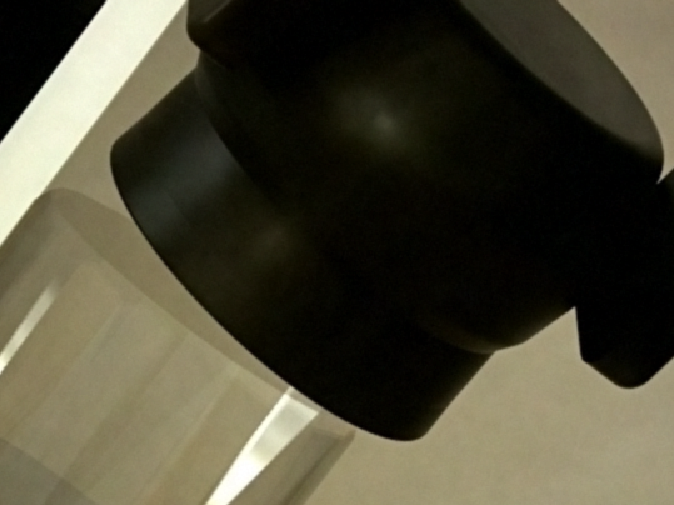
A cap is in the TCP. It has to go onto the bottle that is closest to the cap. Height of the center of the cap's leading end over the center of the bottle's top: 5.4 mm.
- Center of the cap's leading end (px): (270, 288)
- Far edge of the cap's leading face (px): (307, 244)
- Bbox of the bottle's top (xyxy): [49, 186, 360, 423]
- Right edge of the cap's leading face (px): (426, 433)
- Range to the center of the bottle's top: 49.7 cm
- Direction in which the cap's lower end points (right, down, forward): [-0.68, 0.68, 0.26]
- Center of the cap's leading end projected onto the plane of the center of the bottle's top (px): (242, 326)
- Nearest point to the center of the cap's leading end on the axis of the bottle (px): (235, 265)

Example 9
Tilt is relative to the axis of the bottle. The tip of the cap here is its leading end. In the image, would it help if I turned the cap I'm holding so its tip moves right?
Yes

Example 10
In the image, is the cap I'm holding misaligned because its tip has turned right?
No

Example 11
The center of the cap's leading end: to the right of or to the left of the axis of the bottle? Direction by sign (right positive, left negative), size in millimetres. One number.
4.7

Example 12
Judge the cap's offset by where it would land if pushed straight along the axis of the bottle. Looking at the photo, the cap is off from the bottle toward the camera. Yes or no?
No

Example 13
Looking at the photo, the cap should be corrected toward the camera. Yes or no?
Yes

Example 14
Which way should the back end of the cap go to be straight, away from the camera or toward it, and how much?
Away from the camera, 8 degrees.

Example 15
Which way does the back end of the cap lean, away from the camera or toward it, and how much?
Toward the camera, 8 degrees.
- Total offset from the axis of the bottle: 5.5 mm
